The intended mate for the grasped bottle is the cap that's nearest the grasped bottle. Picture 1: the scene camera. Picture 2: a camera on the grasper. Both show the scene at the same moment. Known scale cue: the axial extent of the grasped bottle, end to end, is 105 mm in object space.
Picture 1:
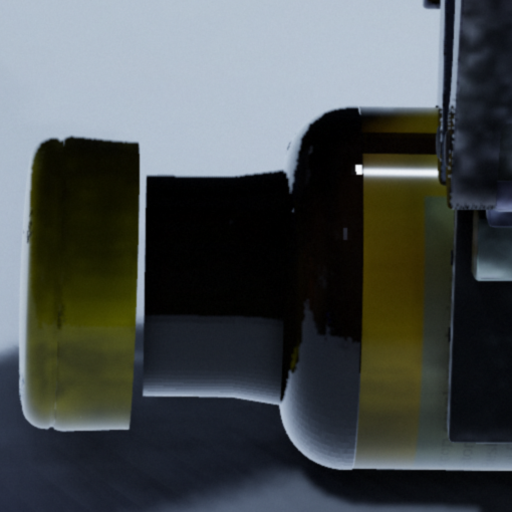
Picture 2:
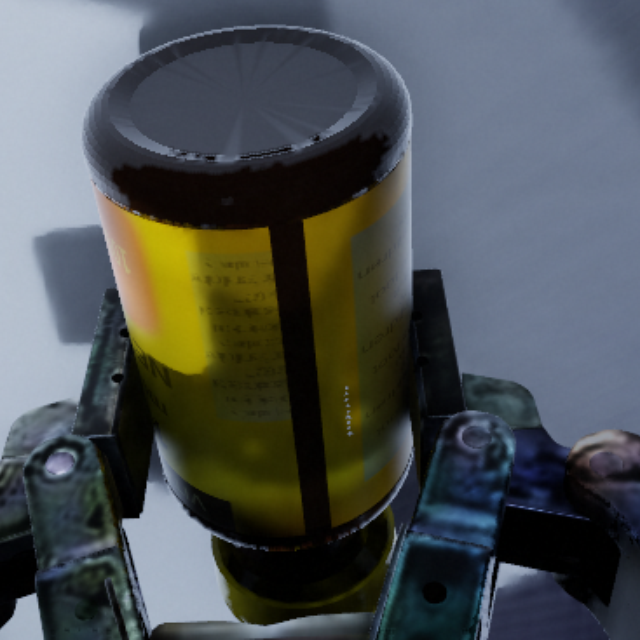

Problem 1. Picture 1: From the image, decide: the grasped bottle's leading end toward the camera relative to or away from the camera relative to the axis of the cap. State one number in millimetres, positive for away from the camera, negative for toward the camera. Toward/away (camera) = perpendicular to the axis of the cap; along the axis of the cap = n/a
+0.9
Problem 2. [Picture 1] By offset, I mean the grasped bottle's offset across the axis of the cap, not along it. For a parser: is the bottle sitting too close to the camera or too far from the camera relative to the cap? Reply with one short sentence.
It is too far from the camera.
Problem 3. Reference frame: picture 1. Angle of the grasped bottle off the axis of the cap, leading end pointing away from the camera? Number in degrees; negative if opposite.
+2
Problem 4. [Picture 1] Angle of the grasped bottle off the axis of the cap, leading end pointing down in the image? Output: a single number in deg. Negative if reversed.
+1
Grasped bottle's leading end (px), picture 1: (144, 285)
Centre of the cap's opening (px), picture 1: (133, 285)
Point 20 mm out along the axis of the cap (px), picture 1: (278, 290)
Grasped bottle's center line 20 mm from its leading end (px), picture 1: (289, 287)
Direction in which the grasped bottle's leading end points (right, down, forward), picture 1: [-1.00, -0.02, 0.04]
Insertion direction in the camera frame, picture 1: [-1.00, -0.03, 0.01]
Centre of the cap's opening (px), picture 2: (302, 529)
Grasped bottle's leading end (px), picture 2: (298, 523)
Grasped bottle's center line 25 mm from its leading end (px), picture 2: (288, 446)
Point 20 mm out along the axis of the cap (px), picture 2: (293, 466)
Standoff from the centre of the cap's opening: 1.6 mm
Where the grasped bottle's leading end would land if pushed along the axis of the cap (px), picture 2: (298, 528)
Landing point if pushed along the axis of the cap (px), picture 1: (133, 284)
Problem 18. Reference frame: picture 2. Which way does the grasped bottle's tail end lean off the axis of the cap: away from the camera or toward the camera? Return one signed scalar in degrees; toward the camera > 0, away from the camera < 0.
+2
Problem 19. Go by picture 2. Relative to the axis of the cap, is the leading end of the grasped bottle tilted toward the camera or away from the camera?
Away
